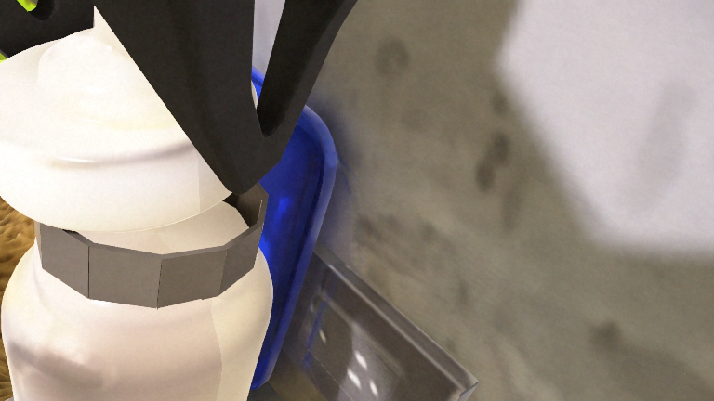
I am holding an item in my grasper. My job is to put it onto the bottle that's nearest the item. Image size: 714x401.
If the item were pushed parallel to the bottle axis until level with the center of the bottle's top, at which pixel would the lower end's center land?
(134, 170)
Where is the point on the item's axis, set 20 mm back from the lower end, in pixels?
(127, 71)
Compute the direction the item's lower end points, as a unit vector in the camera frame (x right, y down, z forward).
[-0.20, 0.75, 0.63]
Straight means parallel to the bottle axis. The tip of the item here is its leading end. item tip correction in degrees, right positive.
-7
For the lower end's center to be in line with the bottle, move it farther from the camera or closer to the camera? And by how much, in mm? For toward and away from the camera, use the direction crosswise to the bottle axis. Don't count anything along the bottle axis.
closer, 6.4 mm
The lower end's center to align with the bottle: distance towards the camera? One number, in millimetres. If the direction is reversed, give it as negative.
6.4
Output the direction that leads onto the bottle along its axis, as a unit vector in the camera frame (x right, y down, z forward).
[-0.28, 0.82, 0.49]
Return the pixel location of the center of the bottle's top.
(161, 187)
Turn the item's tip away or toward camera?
toward
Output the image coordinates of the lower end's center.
(136, 150)
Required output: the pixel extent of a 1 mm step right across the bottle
4.7
